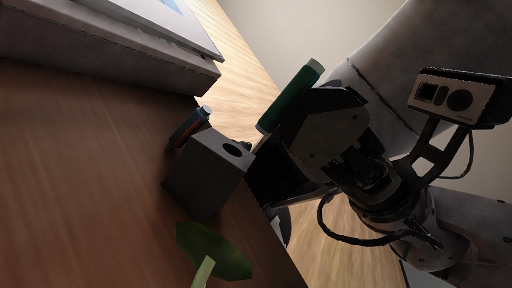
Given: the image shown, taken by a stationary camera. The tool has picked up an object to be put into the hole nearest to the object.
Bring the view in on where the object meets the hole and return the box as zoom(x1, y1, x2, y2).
zoom(160, 40, 300, 180)
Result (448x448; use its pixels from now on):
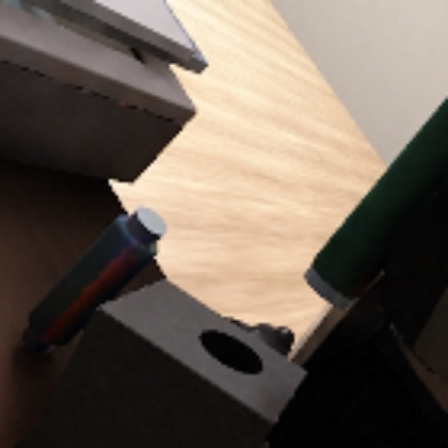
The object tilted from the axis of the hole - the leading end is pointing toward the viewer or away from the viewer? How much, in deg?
3° toward
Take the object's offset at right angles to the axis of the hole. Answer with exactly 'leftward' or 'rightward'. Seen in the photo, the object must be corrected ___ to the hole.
leftward
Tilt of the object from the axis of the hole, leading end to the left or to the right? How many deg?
8° left
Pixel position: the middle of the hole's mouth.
(232, 351)
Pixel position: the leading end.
(324, 292)
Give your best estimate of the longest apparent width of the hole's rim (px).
72
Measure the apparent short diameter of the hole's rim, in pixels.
29
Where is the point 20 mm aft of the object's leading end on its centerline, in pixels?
(373, 233)
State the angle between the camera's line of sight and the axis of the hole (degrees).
66
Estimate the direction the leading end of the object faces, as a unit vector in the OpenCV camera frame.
[-0.63, 0.73, 0.26]
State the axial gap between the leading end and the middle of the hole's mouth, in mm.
27.0
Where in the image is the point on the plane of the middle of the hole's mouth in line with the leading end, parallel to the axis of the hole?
(273, 372)
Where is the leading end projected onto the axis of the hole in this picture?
(281, 269)
